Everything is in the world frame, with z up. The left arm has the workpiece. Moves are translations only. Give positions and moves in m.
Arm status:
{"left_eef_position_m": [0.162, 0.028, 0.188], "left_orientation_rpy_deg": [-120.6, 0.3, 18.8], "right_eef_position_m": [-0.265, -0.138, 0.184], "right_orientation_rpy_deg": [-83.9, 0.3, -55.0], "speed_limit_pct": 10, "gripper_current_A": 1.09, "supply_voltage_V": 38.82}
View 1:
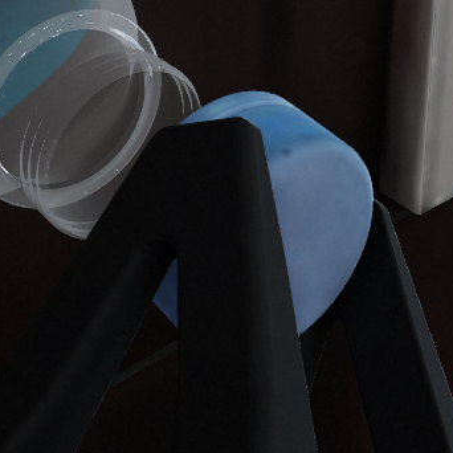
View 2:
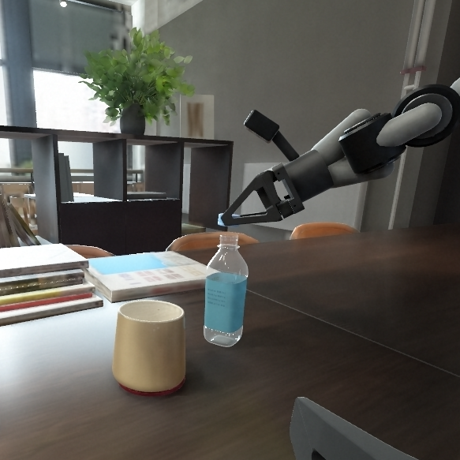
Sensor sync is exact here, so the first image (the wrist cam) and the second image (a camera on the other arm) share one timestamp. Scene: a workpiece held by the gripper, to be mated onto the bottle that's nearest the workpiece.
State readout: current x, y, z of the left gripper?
[0.162, 0.028, 0.188]
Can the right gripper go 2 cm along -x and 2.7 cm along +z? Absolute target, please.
[-0.285, -0.138, 0.211]
